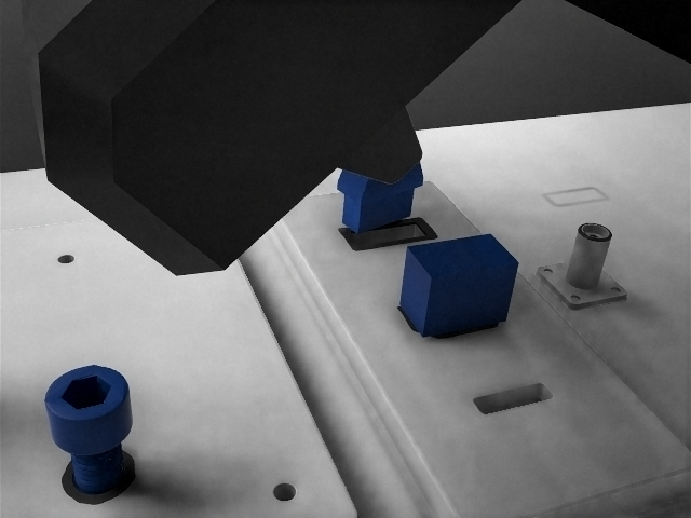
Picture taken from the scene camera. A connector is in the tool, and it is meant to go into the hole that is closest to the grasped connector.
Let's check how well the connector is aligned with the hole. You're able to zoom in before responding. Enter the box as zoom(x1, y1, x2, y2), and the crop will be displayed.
zoom(310, 140, 480, 310)
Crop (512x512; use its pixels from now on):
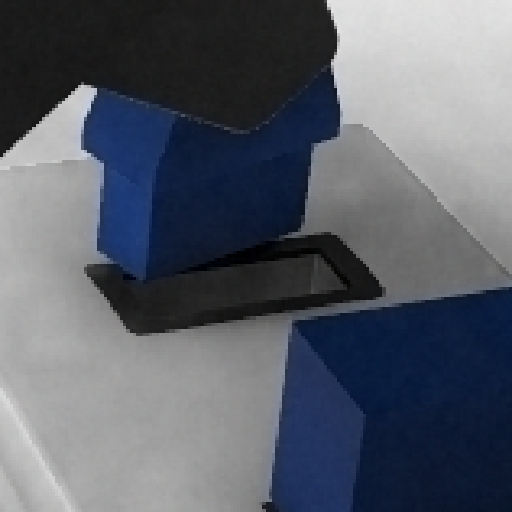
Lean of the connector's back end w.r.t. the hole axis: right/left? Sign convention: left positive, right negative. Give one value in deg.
-1
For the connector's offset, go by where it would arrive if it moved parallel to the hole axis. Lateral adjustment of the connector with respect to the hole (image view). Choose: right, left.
Right
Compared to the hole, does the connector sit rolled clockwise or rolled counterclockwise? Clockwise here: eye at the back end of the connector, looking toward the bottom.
Counterclockwise
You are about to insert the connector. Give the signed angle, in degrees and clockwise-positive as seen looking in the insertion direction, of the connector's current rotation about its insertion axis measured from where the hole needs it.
-17°
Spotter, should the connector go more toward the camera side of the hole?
Yes
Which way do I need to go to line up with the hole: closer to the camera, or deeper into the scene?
Closer to the camera.
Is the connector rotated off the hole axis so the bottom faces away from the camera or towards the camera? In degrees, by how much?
1 deg towards
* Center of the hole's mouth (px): (237, 281)
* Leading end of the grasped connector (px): (200, 238)
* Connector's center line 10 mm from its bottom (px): (212, 136)
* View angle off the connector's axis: 61 deg
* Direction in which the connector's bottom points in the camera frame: [-0.08, 0.84, 0.54]
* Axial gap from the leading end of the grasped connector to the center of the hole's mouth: 3 mm
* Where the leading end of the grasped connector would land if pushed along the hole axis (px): (198, 265)
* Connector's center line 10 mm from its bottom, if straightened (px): (210, 137)
